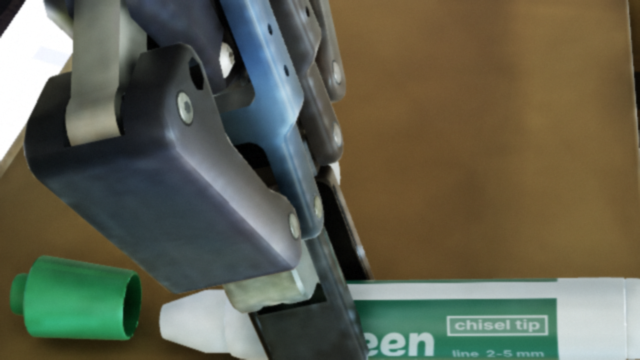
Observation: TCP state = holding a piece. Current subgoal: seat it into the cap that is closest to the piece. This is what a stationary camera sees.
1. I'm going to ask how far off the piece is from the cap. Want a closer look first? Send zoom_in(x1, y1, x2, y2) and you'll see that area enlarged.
zoom_in(80, 190, 250, 360)
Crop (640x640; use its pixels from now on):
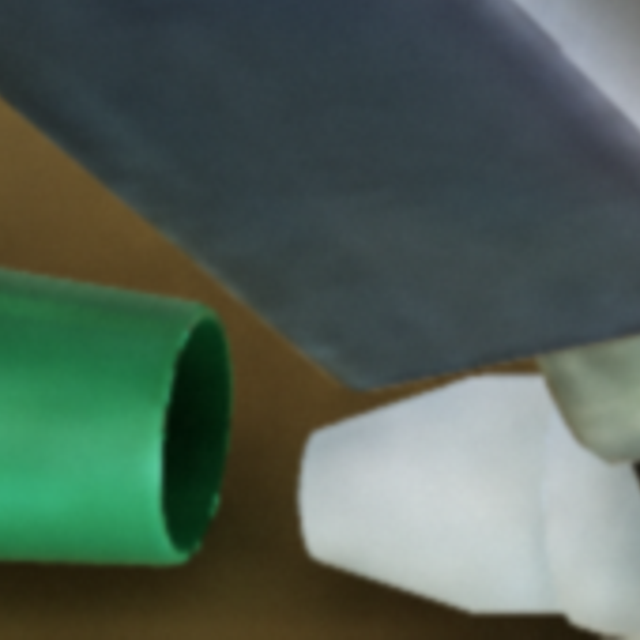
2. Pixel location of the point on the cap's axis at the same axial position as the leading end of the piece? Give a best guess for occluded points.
[324, 448]
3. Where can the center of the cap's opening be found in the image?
[195, 434]
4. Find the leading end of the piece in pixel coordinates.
[319, 495]
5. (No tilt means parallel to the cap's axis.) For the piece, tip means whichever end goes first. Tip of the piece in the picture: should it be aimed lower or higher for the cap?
higher
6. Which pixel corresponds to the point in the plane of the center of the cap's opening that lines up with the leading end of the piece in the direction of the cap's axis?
[190, 481]
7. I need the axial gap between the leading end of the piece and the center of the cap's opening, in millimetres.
8.2
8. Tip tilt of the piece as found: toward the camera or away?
As found, the tip is tilted 4° away from the camera.
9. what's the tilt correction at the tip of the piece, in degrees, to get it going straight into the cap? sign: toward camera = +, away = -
+4°
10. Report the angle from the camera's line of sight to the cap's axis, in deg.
74
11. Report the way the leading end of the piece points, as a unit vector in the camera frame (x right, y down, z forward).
[-0.98, 0.03, 0.20]
